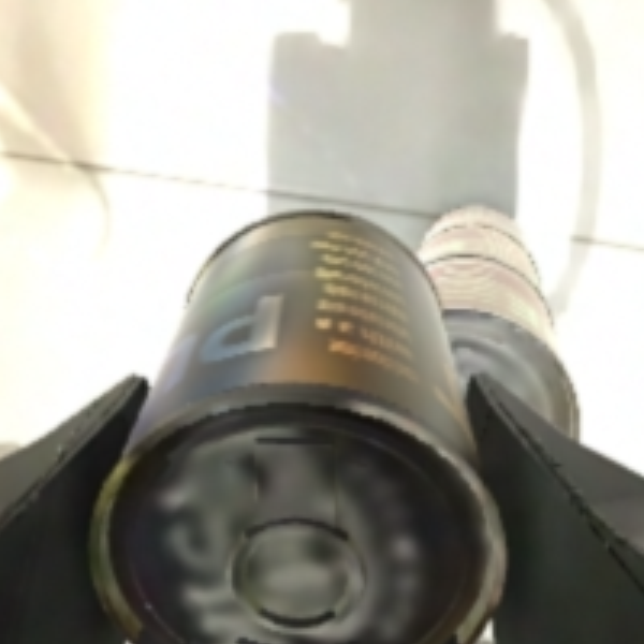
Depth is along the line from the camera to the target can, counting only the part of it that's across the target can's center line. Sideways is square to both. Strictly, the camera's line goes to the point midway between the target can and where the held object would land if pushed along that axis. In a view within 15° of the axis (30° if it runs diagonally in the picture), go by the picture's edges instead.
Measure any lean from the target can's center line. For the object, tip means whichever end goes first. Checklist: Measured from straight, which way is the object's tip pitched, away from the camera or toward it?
The tip is pitched 6.3° toward the camera.

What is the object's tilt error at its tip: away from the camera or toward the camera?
The tip is off by 6.3° toward the camera.

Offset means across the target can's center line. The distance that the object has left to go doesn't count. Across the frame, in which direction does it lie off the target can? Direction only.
left

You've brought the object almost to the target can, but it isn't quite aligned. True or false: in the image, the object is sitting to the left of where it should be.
True

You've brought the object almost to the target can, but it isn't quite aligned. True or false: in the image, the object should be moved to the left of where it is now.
False

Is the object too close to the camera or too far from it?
Too close

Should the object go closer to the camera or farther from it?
Farther

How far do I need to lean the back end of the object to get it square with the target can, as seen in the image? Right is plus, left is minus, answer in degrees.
-12.3°
